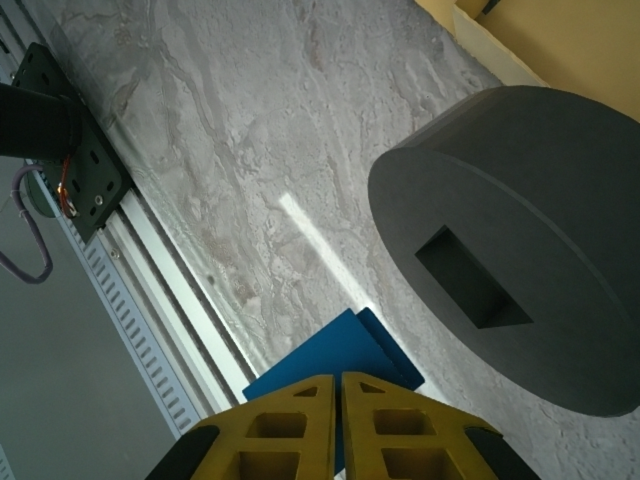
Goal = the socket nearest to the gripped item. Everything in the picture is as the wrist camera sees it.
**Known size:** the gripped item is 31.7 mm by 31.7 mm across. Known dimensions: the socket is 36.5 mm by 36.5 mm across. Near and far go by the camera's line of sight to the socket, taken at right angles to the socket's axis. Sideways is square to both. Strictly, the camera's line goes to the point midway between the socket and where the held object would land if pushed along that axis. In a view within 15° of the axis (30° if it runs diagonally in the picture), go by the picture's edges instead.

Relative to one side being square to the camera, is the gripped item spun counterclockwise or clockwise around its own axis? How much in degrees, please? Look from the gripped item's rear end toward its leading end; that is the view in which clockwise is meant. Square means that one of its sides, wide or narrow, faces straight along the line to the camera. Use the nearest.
5 degrees clockwise
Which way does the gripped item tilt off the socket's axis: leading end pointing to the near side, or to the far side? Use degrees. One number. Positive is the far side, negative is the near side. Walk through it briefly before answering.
If it were straight, the gripped item would be seen about 81° from end-on
It's seen about 86° from end-on
Its rear end leans 86 - 81 = 5° to the far side, so its leading end points to the near side
Answer: -5
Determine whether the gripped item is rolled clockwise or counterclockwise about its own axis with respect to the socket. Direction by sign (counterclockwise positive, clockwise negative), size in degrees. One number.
1
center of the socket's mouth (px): (463, 282)
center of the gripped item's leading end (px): (391, 341)
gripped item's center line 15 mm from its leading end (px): (354, 370)
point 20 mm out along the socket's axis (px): (419, 318)
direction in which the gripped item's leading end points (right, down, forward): [0.80, -0.60, 0.08]
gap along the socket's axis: 32.2 mm
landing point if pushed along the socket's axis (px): (464, 281)
